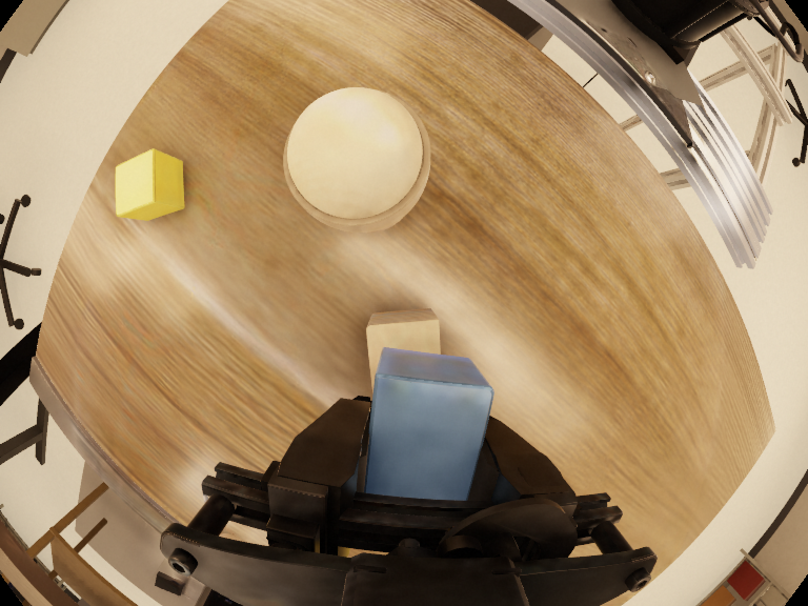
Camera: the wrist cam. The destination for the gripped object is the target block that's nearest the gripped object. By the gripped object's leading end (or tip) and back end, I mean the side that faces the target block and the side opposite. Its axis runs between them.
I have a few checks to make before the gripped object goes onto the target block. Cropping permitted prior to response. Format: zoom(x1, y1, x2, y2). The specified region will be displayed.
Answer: zoom(250, 260, 570, 580)
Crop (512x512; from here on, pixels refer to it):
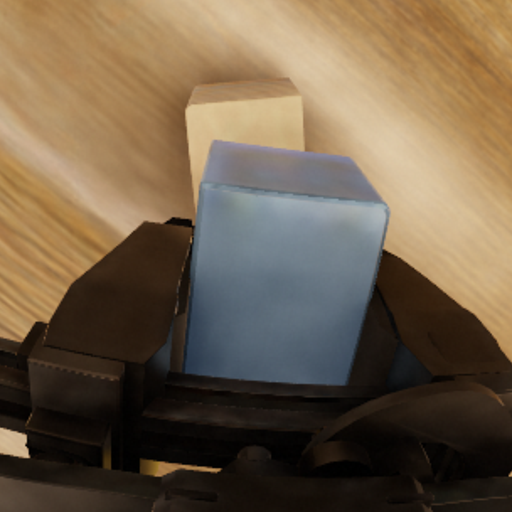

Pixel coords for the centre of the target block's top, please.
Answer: (251, 212)

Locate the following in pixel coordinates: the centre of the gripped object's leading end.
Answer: (264, 278)

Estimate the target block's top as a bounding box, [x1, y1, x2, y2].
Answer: [183, 94, 311, 312]

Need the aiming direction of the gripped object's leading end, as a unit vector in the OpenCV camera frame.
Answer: [0.00, -0.09, 1.00]

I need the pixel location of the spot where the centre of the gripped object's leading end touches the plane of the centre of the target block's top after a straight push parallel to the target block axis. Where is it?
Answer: (259, 229)

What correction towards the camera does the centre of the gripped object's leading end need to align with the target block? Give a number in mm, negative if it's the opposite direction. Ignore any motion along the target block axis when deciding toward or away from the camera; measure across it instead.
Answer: 5.2

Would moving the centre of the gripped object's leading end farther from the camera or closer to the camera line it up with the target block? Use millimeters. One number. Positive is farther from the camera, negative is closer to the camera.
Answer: -5.2

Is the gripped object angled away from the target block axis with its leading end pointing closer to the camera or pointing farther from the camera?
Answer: farther

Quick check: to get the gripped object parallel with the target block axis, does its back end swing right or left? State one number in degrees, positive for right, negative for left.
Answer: 1

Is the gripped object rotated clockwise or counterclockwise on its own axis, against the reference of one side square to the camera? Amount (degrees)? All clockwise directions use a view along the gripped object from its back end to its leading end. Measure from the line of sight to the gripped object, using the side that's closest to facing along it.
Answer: clockwise, 12°

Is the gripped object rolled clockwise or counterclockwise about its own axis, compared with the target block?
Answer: clockwise

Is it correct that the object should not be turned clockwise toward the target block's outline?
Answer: Yes

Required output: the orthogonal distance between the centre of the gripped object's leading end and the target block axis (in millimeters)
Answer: 5.5 mm
